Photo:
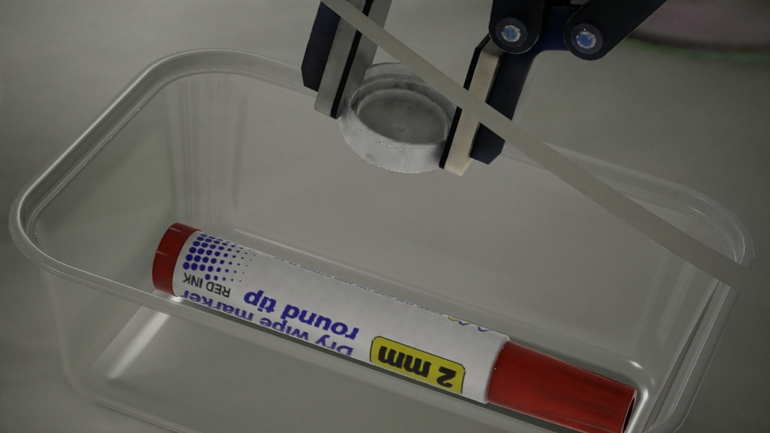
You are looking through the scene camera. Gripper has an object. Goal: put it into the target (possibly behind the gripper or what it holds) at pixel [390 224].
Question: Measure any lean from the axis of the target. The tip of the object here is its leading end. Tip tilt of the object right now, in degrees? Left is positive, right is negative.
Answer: +5°

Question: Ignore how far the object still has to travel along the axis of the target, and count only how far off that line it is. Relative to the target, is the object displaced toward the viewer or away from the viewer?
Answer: Away from the viewer

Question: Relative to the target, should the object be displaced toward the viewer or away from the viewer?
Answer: Toward the viewer

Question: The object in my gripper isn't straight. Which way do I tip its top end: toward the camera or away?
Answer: Away from the camera.

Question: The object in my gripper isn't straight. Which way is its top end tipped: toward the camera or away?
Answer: Toward the camera.

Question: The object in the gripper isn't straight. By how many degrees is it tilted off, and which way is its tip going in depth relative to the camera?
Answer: 7°, tip away from the camera
